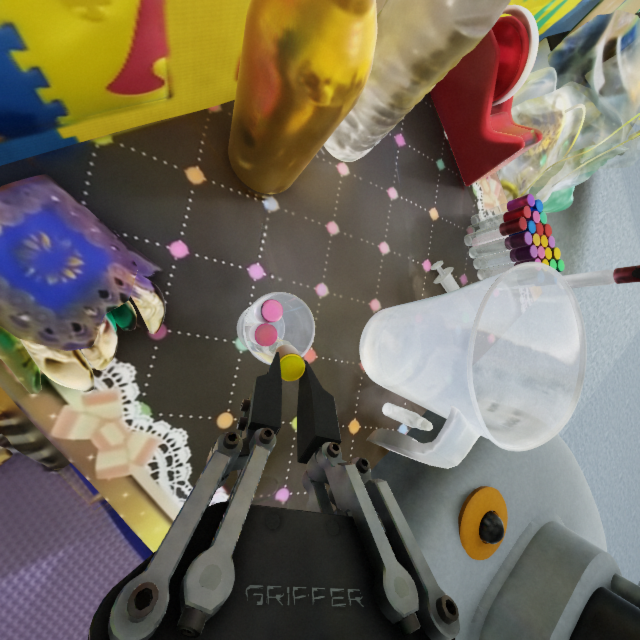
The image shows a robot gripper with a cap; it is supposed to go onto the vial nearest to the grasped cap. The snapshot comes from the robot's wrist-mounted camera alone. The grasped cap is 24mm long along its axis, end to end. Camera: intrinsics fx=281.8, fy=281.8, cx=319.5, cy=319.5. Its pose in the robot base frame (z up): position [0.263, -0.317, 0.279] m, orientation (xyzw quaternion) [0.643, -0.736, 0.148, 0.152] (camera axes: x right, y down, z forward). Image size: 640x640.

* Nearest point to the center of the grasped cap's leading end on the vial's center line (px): [294, 351]
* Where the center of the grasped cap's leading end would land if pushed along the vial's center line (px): [276, 354]

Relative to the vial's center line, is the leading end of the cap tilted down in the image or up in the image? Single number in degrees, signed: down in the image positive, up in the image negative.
-12

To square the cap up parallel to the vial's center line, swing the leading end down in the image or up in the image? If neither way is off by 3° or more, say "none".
Down
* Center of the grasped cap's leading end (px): [286, 356]
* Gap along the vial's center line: 2.21 cm

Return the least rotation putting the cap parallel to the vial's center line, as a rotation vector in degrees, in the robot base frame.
[11, 8, 0]

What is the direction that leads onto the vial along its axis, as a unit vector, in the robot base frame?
[0.00, 0.00, -1.00]

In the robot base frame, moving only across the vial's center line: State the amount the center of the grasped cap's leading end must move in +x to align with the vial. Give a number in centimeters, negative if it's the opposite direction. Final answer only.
0.27

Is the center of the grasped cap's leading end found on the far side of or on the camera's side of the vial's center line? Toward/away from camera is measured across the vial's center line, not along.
Camera's side

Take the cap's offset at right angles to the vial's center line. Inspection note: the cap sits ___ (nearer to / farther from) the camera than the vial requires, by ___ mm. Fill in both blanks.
Nearer to, 4.4 mm
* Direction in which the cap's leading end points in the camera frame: [-0.25, -0.14, 0.96]
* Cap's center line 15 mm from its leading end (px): [289, 363]

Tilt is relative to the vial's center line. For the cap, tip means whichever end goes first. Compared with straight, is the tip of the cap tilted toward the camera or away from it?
The tip is tilted 7° away from the camera.

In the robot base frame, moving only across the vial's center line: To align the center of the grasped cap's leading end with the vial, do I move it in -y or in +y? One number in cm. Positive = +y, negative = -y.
-0.61
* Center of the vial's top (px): [284, 348]

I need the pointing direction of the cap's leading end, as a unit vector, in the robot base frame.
[0.14, -0.19, -0.97]

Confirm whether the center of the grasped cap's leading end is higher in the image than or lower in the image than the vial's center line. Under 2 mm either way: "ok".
Lower

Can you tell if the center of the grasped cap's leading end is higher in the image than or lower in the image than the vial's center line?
Lower
